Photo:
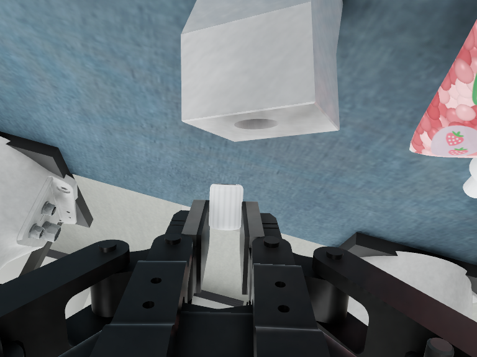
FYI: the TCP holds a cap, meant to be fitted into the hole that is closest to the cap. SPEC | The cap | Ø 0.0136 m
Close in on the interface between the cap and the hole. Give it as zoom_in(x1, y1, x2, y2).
zoom_in(160, 90, 350, 280)
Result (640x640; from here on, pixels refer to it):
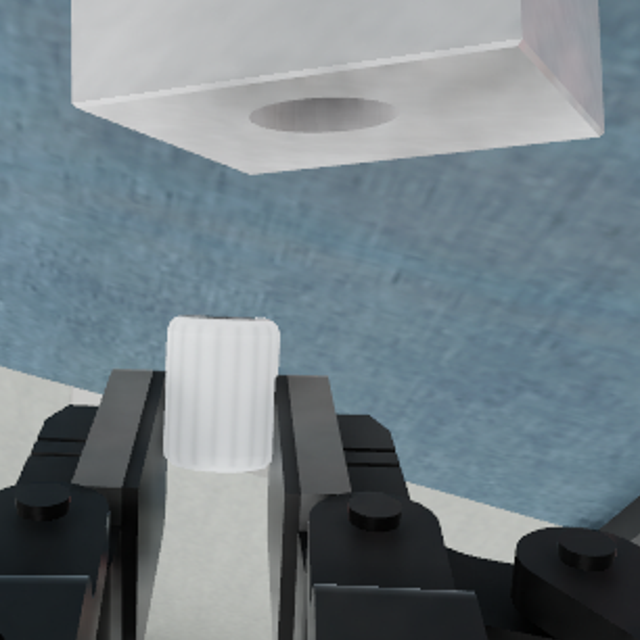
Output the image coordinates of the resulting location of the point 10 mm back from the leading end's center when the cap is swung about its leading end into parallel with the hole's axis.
(226, 398)
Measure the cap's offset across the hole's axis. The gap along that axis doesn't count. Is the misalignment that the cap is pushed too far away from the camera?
Yes
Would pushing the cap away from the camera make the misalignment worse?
Yes
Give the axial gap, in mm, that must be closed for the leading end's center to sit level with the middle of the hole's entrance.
24.3 mm
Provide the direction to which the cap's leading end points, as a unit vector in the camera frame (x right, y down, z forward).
[0.04, -1.00, -0.01]
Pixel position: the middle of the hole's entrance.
(323, 116)
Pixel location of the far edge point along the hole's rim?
(321, 132)
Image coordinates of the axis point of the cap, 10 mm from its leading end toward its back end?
(220, 398)
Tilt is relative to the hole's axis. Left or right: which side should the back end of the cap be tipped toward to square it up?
Right
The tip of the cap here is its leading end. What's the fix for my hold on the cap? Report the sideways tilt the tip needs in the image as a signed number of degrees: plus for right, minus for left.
-3.9°
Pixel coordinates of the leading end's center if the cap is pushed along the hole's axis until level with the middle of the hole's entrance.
(220, 123)
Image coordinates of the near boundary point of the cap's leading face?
(221, 318)
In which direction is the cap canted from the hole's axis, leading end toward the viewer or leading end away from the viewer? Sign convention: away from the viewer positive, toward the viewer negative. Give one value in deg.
-5.8
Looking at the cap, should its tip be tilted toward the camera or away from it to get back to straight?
away
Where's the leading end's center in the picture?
(224, 317)
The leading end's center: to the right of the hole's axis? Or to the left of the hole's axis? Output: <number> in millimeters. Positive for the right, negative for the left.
-12.8
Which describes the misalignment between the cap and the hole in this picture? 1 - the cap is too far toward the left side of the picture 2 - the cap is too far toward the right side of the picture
1
